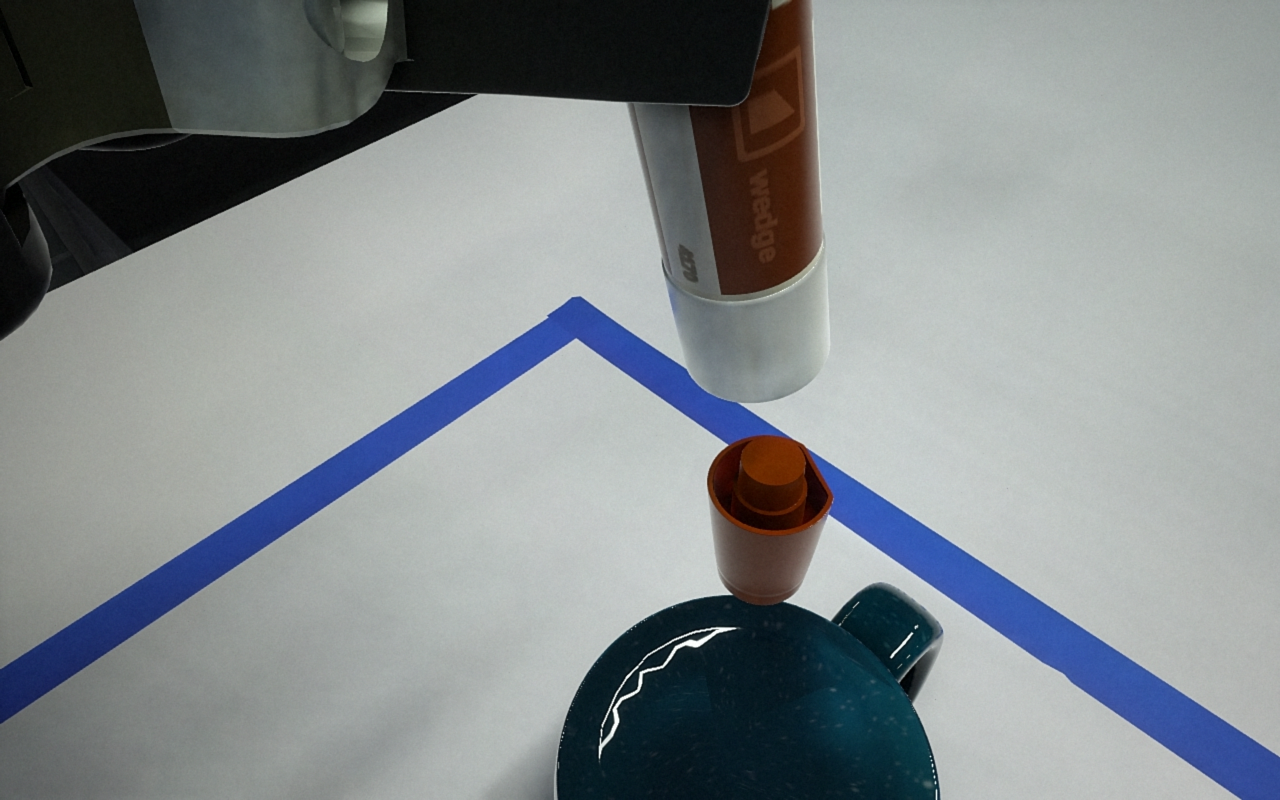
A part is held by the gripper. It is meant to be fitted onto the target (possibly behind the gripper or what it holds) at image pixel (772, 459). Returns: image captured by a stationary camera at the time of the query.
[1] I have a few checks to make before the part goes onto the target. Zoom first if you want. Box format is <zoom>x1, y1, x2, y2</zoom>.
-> <zoom>420, 20, 980, 580</zoom>
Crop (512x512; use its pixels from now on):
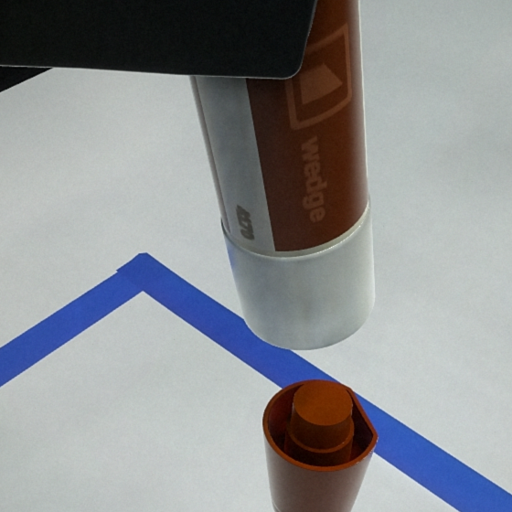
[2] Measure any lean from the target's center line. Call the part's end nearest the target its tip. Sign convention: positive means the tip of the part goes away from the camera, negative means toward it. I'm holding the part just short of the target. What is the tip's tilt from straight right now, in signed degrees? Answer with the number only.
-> 5
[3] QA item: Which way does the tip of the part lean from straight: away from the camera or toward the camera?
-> The tip leans 5° away from the camera.
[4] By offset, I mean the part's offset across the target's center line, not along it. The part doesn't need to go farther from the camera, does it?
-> Yes, it does.
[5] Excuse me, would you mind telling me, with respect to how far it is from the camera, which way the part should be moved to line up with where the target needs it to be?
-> Farther from the camera
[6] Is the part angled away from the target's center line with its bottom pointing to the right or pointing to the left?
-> right
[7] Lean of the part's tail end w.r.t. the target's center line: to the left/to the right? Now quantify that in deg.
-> left, 8°
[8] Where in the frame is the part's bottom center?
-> (307, 300)
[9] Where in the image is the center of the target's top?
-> (322, 402)
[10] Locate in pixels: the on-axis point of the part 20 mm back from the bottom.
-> (290, 182)
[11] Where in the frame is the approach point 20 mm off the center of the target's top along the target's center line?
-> (333, 309)
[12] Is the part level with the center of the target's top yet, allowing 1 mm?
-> no
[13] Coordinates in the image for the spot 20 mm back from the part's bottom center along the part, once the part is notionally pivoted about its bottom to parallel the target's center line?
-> (317, 173)
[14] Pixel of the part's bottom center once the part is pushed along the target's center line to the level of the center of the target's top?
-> (298, 408)
